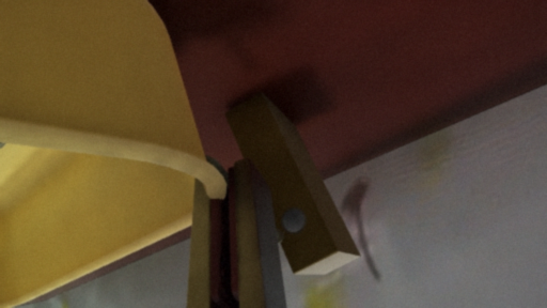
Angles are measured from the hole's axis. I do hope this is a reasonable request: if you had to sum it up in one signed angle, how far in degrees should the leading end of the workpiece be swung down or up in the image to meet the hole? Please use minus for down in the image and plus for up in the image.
+16.9°

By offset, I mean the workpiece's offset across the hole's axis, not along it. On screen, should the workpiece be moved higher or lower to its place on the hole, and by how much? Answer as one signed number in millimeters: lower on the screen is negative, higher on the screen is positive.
+8 mm

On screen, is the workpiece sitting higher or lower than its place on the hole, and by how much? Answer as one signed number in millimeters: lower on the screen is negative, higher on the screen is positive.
-8 mm

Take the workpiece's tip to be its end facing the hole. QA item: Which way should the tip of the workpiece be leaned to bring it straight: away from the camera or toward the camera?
The tip should be leaned 5.7° away from the camera.
